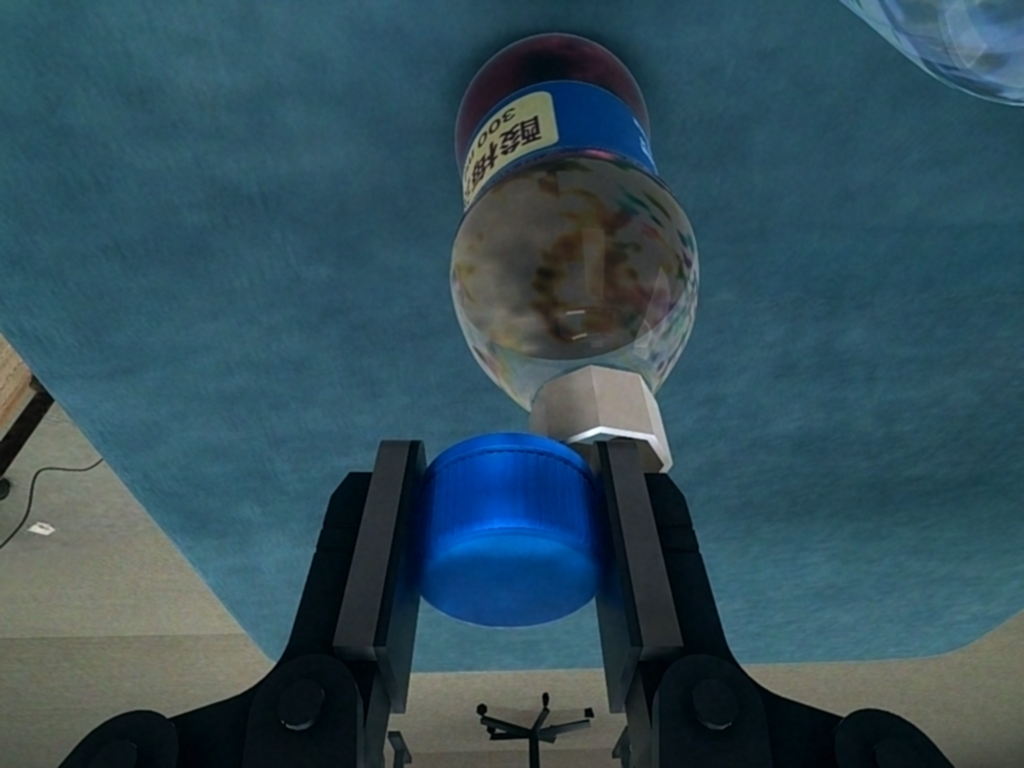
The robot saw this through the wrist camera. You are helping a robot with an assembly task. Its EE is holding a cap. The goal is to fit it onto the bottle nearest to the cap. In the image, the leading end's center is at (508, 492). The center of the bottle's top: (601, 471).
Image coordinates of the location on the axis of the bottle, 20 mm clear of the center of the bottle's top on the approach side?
(617, 575)

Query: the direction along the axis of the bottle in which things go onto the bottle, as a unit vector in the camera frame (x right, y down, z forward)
[-0.02, -0.72, 0.69]

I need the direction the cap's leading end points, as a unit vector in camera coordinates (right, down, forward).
[-0.02, -0.66, 0.75]

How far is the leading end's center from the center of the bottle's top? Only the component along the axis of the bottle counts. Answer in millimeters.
4 mm

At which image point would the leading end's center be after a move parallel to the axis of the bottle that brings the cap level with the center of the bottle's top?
(507, 472)

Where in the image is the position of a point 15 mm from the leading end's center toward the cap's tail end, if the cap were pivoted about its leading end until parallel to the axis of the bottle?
(509, 572)

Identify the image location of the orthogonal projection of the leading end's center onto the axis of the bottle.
(604, 490)

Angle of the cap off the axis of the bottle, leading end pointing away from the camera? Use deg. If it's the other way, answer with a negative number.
5

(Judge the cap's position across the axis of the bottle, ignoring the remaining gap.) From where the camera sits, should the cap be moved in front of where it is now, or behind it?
behind
